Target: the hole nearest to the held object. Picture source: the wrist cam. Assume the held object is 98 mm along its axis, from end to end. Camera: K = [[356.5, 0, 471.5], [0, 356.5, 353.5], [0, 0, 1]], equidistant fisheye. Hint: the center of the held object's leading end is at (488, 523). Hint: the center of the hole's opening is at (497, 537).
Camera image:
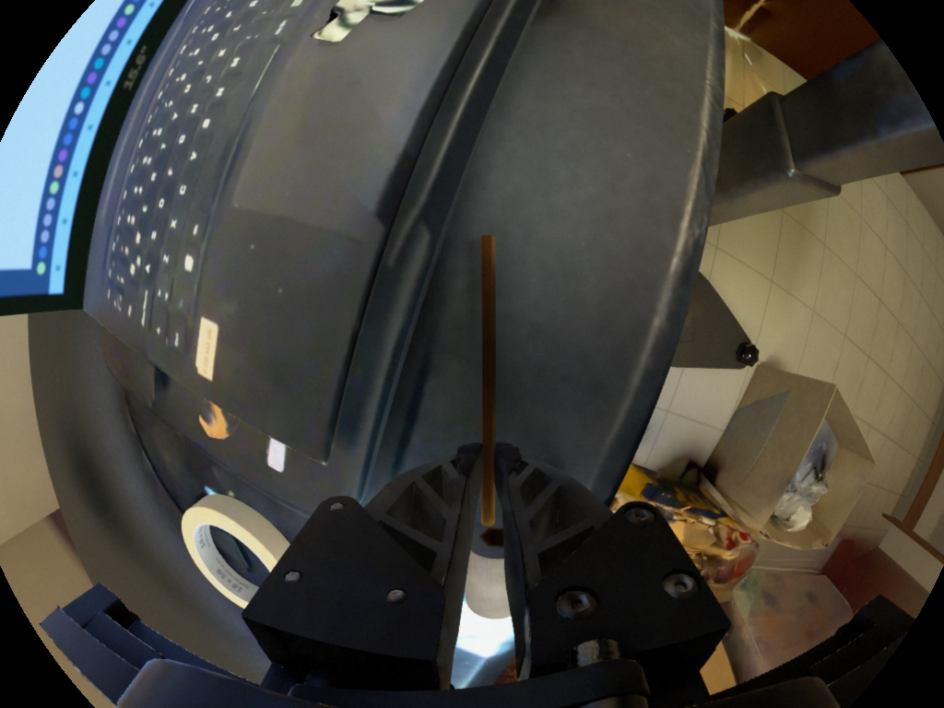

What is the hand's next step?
Tilt the held object's rear end 7 degrees nearer to the camera, pivoting on its leading end. Move the held object 3.4 mm to the right. Then guide it straight in.
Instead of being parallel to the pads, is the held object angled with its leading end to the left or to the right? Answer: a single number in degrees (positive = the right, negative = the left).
0
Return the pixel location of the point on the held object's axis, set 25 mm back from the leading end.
(488, 458)
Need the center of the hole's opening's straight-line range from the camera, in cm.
13.7 cm
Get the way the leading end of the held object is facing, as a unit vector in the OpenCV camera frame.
[0.01, 1.00, 0.05]
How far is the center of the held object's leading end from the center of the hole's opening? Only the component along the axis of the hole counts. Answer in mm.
8.1 mm
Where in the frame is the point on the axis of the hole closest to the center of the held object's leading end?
(497, 520)
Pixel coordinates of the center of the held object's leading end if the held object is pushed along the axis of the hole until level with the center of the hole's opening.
(487, 540)
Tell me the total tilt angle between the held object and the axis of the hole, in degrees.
7
